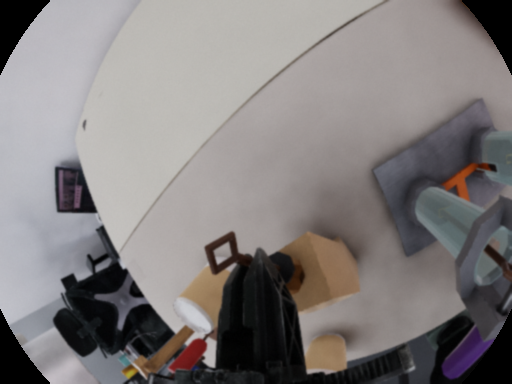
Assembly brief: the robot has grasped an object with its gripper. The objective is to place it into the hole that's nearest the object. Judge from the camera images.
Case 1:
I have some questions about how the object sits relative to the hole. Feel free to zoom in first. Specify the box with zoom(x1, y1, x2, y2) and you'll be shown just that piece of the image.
zoom(170, 160, 360, 350)
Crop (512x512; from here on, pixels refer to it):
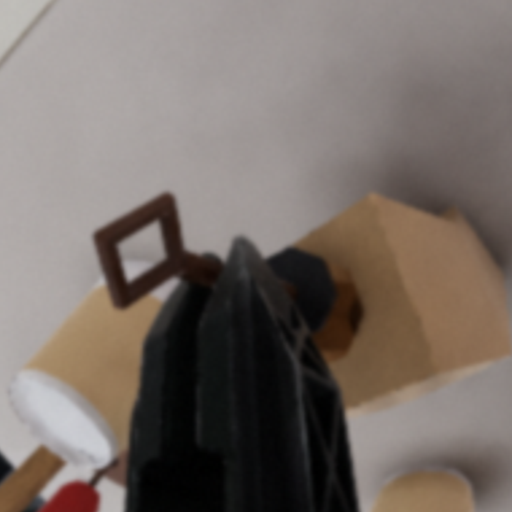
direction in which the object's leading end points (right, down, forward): [0.54, 0.45, 0.71]
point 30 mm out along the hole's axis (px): (233, 306)
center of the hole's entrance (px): (314, 313)
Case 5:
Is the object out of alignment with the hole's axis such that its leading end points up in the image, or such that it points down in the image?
down
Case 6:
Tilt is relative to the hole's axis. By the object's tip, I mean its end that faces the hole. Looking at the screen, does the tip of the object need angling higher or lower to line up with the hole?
Higher
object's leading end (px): (293, 295)
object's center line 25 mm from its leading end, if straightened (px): (222, 286)
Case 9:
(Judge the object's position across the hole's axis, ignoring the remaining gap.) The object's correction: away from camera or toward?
Toward the camera.
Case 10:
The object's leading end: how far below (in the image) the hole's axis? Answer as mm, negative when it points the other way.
-4.3
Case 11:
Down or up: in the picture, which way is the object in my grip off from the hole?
up
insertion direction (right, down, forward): [0.73, 0.35, 0.59]
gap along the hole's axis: 7.7 mm
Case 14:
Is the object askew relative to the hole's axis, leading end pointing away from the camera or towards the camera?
away
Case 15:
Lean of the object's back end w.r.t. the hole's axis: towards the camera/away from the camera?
towards
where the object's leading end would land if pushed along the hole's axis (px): (311, 297)
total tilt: 14°
